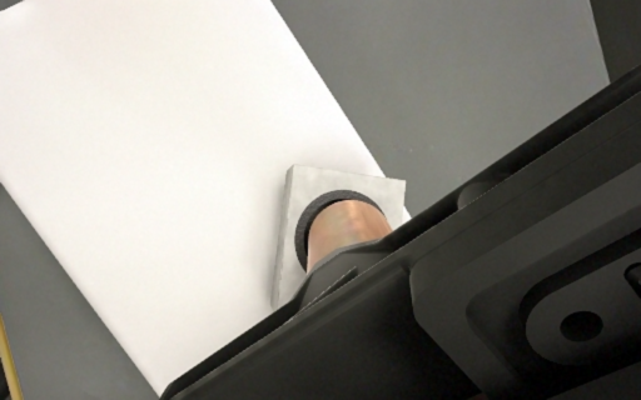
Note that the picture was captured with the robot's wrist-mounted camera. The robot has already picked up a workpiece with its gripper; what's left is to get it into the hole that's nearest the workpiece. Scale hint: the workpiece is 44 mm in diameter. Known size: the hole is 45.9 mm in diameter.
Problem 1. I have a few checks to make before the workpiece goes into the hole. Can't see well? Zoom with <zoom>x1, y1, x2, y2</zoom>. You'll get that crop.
<zoom>280, 190, 430, 340</zoom>
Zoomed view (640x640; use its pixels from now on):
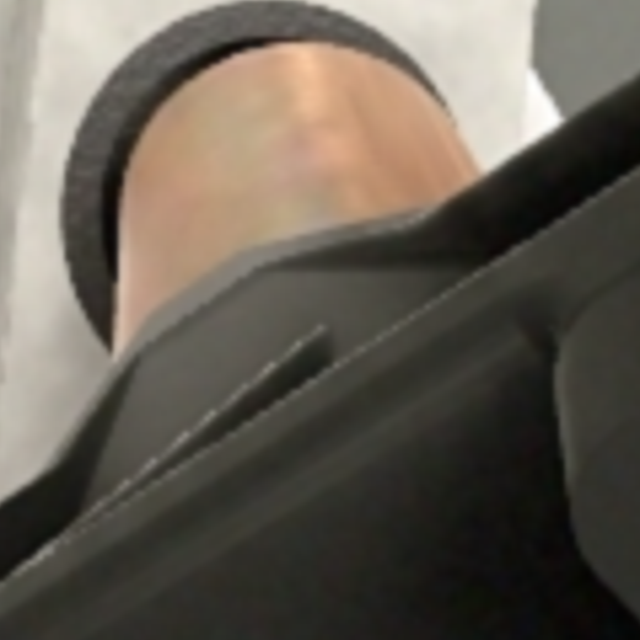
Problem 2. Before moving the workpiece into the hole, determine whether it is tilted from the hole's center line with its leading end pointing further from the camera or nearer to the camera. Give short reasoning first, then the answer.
Leading end at (298, 211)
10 mm back along its center line: (306, 242)
If it were straight, that would be at (323, 215)
The difference has a component of 10.8 px nearer to the camera
At about 8.1 px/mm, that's 10.8 / 8.1 = 1.3 mm
Its rear end leans asin(1.3 / 10) = 7° that way, so its leading end points further from the camera
Answer: further
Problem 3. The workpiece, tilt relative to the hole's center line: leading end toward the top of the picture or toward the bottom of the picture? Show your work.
Leading end at (298, 211)
10 mm back along its center line: (306, 242)
If it were straight, that would be at (323, 215)
The difference has a component of 29.3 px toward the bottom of the picture
At about 8.45 px/mm, that's 29.3 / 8.45 = 3.5 mm
Its rear end leans asin(3.5 / 10) = 20° that way, so its leading end points toward the top of the picture
Answer: up
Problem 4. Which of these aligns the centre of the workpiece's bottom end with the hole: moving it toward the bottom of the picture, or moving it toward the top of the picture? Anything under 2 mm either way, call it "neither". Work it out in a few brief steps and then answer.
Leading end at (298, 211), hole at (273, 211)
Gap along the axis ≈ 10.5 mm
Pushed straight in, it lands at (274, 207)
Its miss has a component of 4.0 px toward the top of the picture
Scale that way ≈ 7.64 px/mm
Offset = 4.0 / 7.64 = 0.5 mm
Answer: neither
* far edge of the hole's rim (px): (436, 239)
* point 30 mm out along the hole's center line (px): (348, 224)
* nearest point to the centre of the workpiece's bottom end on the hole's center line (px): (297, 215)
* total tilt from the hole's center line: 22°
